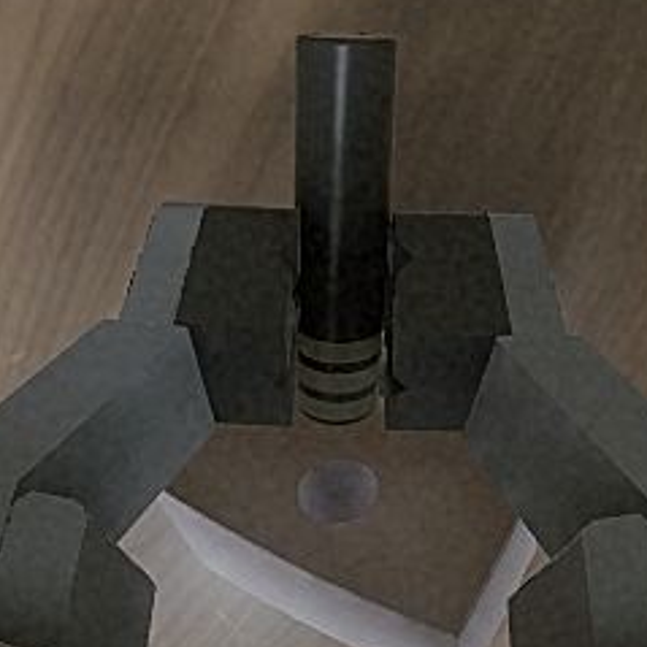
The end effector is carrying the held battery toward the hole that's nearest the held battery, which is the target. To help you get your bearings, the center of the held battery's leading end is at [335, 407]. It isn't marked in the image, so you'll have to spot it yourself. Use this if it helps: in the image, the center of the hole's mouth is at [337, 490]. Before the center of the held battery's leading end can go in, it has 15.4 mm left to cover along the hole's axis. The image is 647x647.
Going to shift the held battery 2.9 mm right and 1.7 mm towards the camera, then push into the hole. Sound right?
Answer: Not yet. That move goes the wrong way. Tilt the held battery's tail end 13° left and 9° towards the camera, pivoting on its leading end. Move the held battery 2.9 mm left and 1.7 mm towards the camera. Then push it straight in.
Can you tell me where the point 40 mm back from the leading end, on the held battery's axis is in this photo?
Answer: [346, 79]
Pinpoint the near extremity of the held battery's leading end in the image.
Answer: [345, 433]
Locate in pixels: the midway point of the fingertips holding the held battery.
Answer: [345, 243]
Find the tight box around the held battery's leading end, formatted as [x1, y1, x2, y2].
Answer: [294, 383, 377, 433]
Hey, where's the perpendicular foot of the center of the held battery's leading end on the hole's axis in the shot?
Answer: [315, 424]
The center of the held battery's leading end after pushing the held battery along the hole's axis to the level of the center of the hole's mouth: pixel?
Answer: [354, 475]
